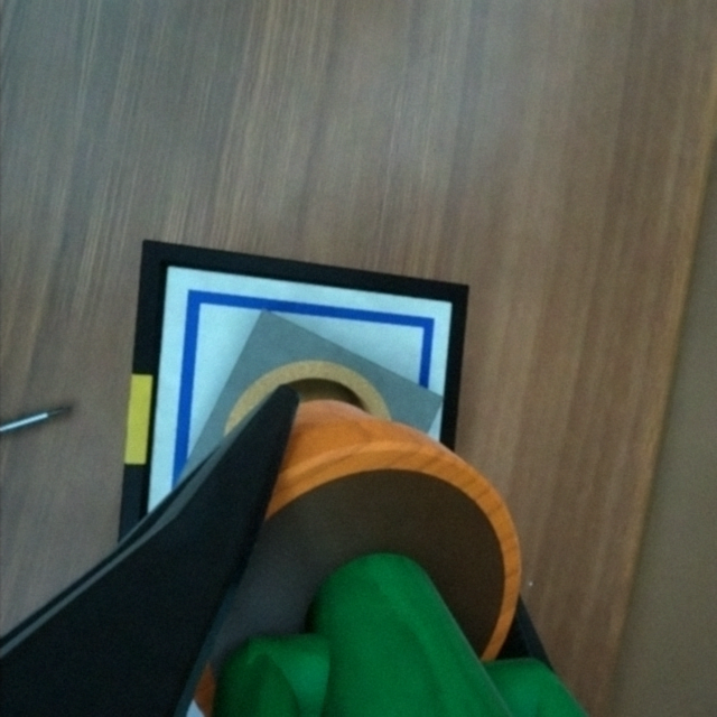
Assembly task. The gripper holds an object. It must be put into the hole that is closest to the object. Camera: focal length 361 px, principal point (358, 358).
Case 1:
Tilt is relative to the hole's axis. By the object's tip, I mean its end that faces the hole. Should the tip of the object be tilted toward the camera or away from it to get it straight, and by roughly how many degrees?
Away from the camera, 6°

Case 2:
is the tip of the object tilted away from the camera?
no

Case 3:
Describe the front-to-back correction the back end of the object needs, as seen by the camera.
Leaning toward the camera

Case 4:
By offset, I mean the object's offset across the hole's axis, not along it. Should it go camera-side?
Yes.

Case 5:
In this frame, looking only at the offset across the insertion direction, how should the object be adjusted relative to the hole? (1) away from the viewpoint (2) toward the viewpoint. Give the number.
2

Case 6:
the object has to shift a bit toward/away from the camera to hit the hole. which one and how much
toward, 1.2 mm
